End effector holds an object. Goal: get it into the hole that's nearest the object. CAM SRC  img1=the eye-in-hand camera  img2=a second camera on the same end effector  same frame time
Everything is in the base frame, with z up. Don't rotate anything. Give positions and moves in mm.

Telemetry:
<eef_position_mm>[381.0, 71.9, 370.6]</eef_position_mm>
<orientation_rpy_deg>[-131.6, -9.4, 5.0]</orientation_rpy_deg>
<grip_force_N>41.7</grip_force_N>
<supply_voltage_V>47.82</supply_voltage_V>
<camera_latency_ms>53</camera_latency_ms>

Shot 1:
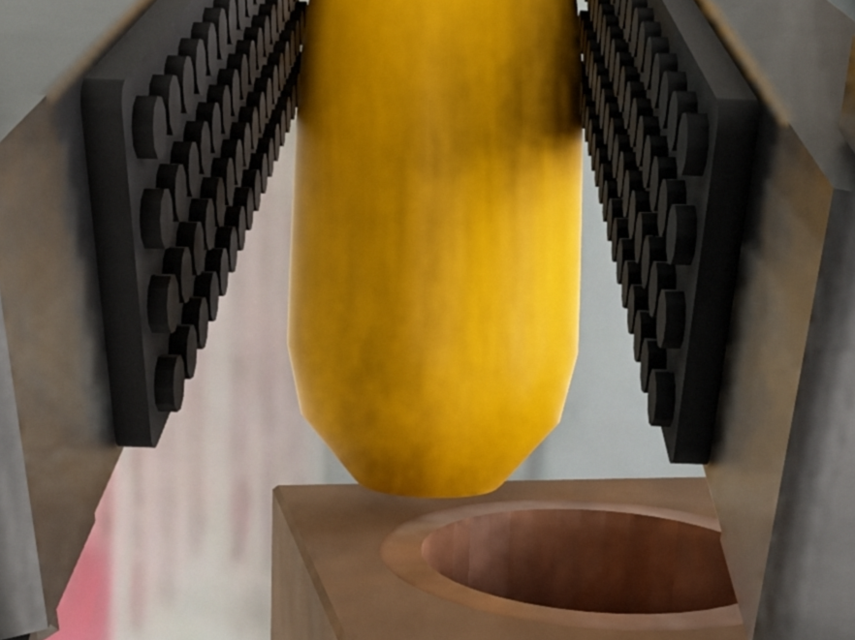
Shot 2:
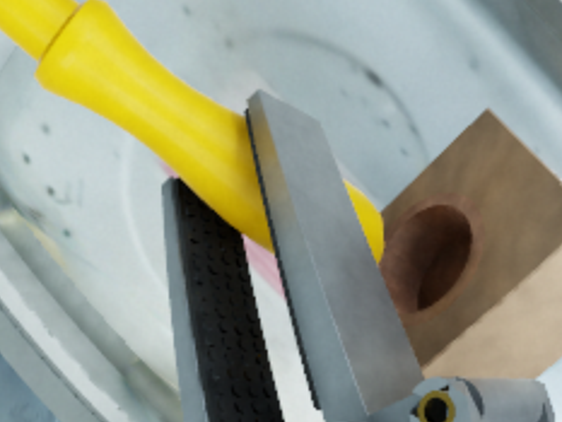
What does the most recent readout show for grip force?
41.7 N
